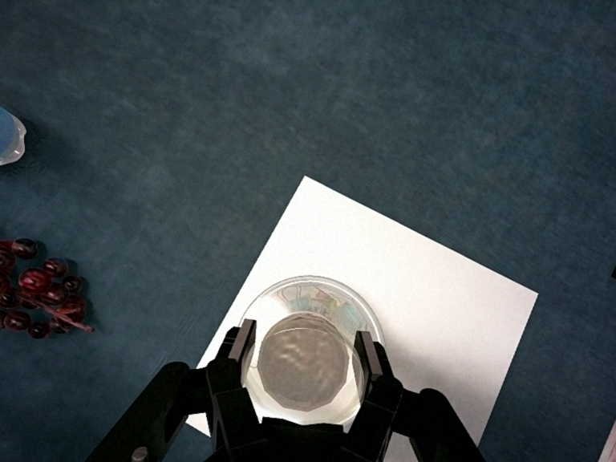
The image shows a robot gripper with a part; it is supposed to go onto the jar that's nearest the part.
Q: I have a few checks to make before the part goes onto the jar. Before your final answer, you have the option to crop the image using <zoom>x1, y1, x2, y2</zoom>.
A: <zoom>220, 252, 430, 462</zoom>
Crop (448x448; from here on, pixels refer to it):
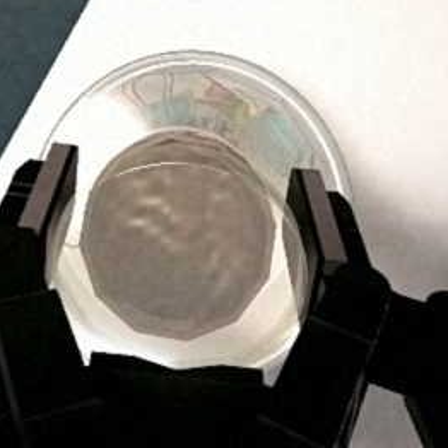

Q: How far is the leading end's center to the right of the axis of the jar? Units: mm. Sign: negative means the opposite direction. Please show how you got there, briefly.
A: Leading end at (177, 261), jar at (178, 234)
Gap along the axis ≈ 23.1 mm
Pushed straight on, it lands at (177, 245)
Its miss has a component of 0.2 px left
Scale that way ≈ 3.79 px/mm
Offset = 0.2 / 3.79 = 0.1 mm
Final answer: -0.1

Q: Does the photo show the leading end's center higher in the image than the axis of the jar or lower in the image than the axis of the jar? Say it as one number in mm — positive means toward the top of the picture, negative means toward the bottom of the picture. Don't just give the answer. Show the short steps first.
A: Leading end at (177, 261), jar at (178, 234)
Gap along the axis ≈ 23.1 mm
Pushed straight on, it lands at (177, 245)
Its miss has a component of 10.8 px toward the bottom of the picture
Scale that way ≈ 4.0 px/mm
Offset = 10.8 / 4.0 = 2.7 mm
Final answer: -2.7

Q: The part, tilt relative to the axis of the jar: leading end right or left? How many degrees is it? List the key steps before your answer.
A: Leading end at (177, 261)
10 mm back along its center line: (177, 287)
If it were straight, that would be at (177, 269)
The difference has a component of 0.7 px left
At about 4.51 px/mm, that's 0.7 / 4.51 = 0.2 mm
Its tail end leans asin(0.2 / 10) = 1° that way, so its leading end points right
Final answer: 1° right

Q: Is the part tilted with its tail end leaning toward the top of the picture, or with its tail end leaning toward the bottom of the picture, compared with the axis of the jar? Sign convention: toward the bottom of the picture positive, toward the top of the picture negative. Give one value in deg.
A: 23

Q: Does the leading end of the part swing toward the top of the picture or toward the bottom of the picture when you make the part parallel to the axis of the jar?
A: down

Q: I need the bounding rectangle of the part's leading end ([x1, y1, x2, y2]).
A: [53, 144, 302, 370]

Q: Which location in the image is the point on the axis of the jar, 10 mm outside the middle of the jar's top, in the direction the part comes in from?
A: (178, 240)

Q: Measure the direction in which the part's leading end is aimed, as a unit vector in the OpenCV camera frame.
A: [0.00, -0.19, 0.98]

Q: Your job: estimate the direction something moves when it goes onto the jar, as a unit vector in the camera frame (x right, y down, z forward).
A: [-0.01, 0.20, 0.98]
